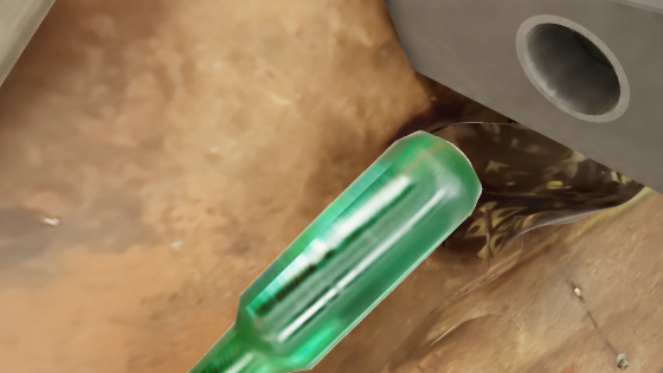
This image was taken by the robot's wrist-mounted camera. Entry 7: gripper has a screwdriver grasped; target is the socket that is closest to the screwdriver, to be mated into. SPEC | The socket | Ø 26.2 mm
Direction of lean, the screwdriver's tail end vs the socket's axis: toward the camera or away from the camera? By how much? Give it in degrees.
away, 1°
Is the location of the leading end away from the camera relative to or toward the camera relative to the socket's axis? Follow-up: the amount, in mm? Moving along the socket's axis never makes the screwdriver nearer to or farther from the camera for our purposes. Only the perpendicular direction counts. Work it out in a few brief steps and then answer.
Leading end at (457, 154), socket at (568, 71)
Gap along the axis ≈ 32.2 mm
Pushed straight in, it lands at (559, 62)
Its miss has a component of 0.3 px away from the camera
Scale that way ≈ 2.57 px/mm
Offset = 0.3 / 2.57 = 0.1 mm
Answer: away, 0.1 mm
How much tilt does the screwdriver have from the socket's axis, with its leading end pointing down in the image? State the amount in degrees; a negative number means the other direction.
-2
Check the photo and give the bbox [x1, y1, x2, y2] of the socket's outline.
[522, 23, 620, 115]
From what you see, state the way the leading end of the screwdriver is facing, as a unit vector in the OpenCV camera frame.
[0.72, -0.70, 0.03]
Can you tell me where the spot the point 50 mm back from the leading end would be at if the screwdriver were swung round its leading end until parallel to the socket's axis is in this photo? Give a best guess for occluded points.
(293, 301)
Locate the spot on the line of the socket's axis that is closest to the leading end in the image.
(466, 163)
